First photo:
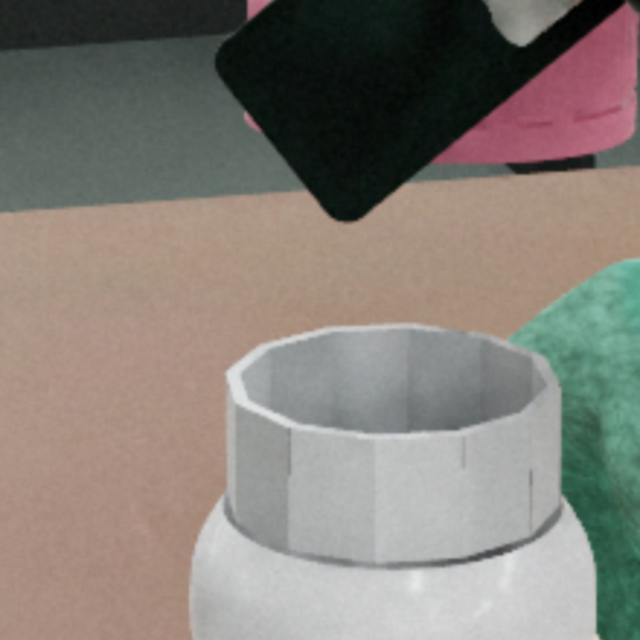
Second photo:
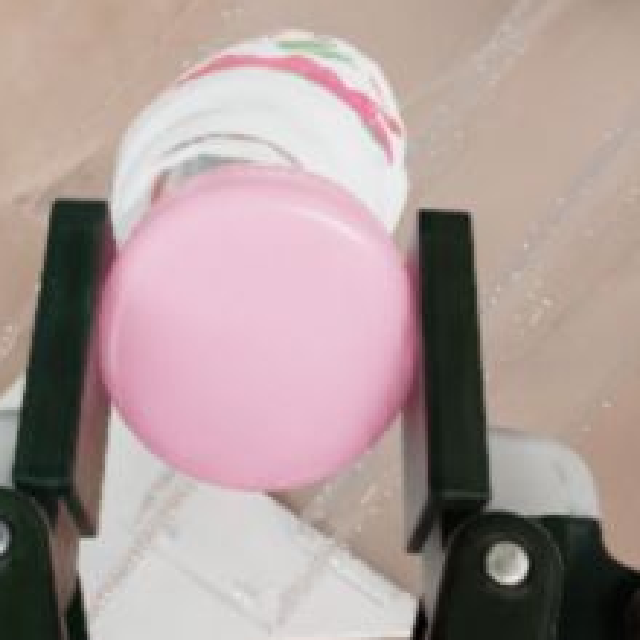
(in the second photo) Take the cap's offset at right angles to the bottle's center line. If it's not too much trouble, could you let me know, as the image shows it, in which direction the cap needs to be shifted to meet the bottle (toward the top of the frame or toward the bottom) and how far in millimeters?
Toward the top of the frame, 2.5 mm
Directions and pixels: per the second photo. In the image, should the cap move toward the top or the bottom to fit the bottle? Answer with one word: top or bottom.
top
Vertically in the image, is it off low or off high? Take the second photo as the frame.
Low
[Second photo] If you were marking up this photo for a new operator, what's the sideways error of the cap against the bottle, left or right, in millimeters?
Right, 9.2 mm
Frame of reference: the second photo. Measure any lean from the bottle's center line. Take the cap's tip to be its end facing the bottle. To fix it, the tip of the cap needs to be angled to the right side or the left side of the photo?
It needs to be angled to the right side.
